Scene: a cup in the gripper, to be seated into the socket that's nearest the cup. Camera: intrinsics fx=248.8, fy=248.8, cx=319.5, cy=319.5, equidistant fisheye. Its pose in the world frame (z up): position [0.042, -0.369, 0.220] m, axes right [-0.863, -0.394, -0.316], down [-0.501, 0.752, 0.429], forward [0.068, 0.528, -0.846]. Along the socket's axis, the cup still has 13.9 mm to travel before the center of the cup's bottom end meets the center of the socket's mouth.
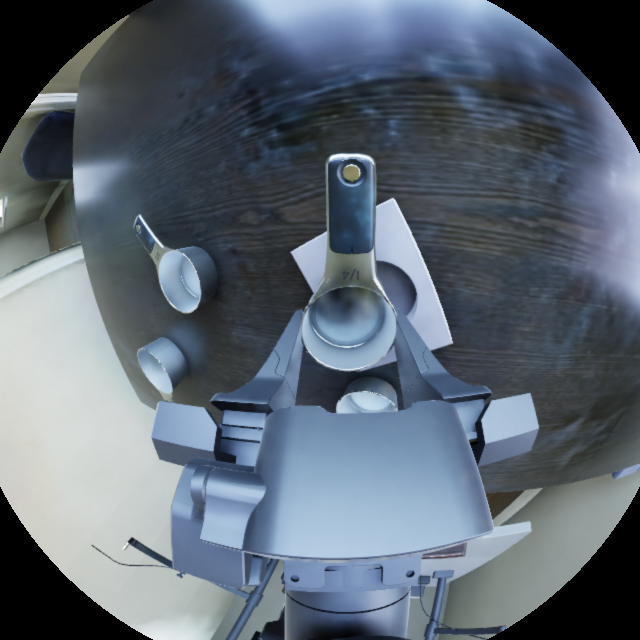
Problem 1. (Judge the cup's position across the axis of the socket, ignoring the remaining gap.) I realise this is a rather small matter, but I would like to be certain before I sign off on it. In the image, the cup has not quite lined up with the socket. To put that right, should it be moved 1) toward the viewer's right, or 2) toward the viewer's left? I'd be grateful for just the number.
1
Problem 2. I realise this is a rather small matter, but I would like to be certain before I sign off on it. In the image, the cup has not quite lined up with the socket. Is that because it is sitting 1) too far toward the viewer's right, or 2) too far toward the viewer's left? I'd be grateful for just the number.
2
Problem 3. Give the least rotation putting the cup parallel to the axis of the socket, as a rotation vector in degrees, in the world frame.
[-7, 15, 0]
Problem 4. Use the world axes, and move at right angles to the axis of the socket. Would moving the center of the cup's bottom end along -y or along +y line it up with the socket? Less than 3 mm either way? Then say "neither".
-y
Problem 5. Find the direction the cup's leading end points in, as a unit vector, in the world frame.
[0.26, 0.12, -0.96]
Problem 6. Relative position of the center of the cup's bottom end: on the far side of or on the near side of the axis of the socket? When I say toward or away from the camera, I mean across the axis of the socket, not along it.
far side
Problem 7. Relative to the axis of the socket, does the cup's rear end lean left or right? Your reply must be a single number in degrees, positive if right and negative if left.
16
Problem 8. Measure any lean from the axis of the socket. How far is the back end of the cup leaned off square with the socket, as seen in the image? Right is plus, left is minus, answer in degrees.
16°
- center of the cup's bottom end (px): (347, 313)
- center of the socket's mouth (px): (377, 300)
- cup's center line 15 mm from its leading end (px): (348, 323)
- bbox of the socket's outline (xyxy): [338, 260, 417, 335]
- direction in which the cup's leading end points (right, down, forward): [0.04, -0.45, 0.89]
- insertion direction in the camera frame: [0.32, -0.43, 0.85]
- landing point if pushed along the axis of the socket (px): (351, 306)
